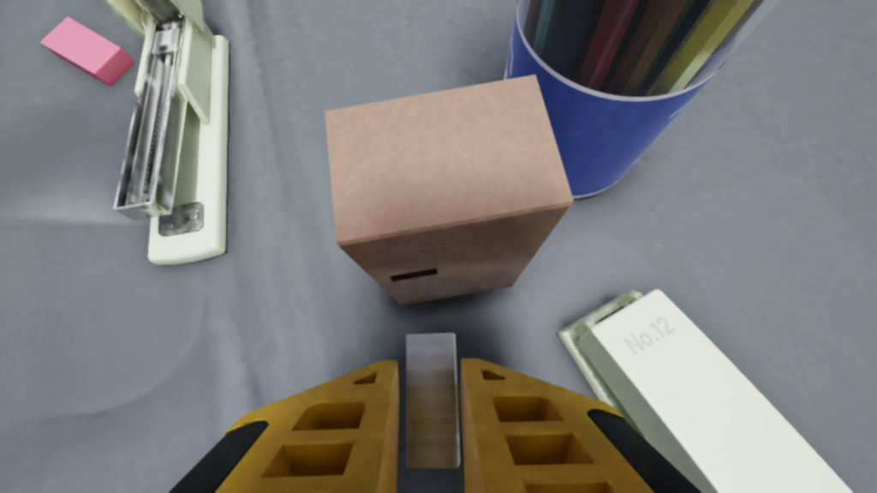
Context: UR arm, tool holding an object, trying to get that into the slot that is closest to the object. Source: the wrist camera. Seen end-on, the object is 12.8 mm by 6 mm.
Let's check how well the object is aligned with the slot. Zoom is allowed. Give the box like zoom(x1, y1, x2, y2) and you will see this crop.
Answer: zoom(230, 183, 540, 493)
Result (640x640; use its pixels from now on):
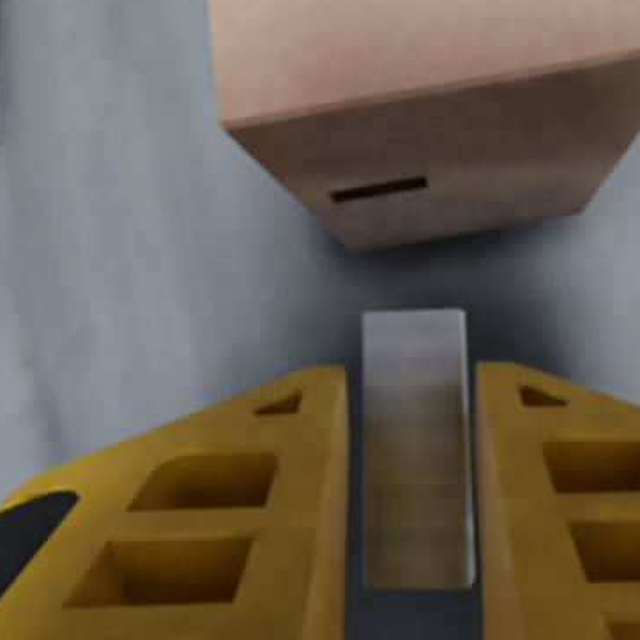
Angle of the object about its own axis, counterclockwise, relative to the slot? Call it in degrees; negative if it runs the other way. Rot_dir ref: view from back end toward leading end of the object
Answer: 6
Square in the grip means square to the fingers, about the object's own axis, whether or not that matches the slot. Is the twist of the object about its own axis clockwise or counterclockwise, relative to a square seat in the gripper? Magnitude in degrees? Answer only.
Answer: 11 degrees counterclockwise
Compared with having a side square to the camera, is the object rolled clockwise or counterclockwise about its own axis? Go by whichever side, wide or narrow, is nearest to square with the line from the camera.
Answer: counterclockwise
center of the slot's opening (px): (378, 190)
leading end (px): (414, 312)
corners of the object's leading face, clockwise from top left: (361, 312), (459, 308), (464, 312), (372, 315)
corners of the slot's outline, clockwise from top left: (326, 193), (425, 175), (428, 187), (334, 203)
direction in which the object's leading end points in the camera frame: [-0.03, -0.95, 0.30]
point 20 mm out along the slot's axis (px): (400, 337)
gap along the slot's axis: 17 mm
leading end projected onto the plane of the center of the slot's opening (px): (394, 188)
